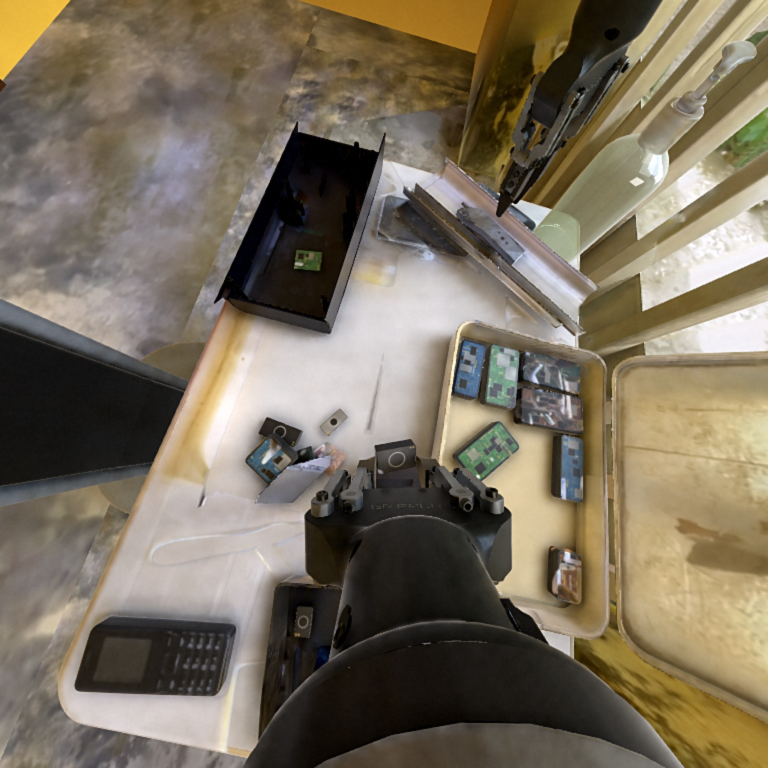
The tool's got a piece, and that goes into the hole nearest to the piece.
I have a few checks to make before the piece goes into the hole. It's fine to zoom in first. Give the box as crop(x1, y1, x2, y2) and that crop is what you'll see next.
crop(340, 410, 440, 510)
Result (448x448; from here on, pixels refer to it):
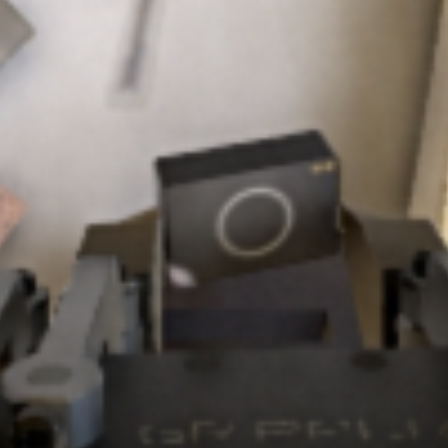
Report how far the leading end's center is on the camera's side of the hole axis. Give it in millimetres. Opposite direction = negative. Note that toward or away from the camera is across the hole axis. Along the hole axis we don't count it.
0
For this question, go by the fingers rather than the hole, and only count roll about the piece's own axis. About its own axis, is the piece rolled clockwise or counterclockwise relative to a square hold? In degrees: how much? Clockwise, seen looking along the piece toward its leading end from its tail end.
Counterclockwise, 13.6°
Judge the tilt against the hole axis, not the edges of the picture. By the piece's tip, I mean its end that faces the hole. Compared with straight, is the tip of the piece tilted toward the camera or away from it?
The tip is tilted 7.8° away from the camera.
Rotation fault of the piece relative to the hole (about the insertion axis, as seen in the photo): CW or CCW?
CCW
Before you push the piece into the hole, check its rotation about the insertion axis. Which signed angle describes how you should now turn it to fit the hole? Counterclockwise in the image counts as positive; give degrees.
-10.3°
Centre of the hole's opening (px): (244, 325)
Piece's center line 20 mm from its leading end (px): (246, 172)
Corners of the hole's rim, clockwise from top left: (156, 309), (325, 310), (335, 342), (157, 341)
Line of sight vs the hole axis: 57.3°
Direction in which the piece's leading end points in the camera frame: [0.05, 0.95, 0.32]
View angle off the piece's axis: 52.9°
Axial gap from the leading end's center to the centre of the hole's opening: 16 mm
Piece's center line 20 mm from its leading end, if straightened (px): (254, 166)
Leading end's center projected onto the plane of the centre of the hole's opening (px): (245, 326)
